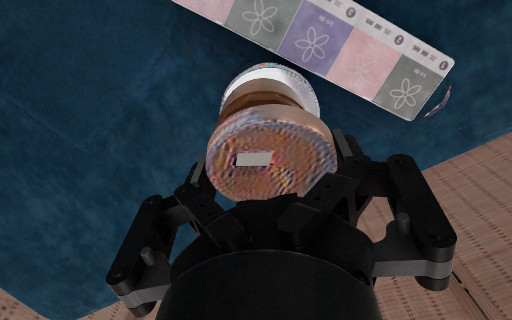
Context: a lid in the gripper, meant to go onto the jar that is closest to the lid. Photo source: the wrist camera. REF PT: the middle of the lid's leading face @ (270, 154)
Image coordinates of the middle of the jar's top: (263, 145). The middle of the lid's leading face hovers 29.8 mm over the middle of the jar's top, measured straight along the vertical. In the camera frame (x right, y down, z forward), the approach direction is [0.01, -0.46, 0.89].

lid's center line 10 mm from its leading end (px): (271, 166)
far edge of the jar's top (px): (266, 187)
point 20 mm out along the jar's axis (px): (264, 157)
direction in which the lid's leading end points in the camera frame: [-0.01, -0.74, 0.67]
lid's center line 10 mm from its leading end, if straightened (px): (270, 161)
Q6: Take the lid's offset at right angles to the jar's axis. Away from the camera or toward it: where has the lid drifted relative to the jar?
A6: Toward it
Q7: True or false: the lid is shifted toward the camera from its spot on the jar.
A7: True
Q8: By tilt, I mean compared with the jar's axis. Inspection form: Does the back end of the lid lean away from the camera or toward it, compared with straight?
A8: The back end leans 21° away from the camera.
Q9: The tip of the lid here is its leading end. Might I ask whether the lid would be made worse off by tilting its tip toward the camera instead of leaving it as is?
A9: Yes
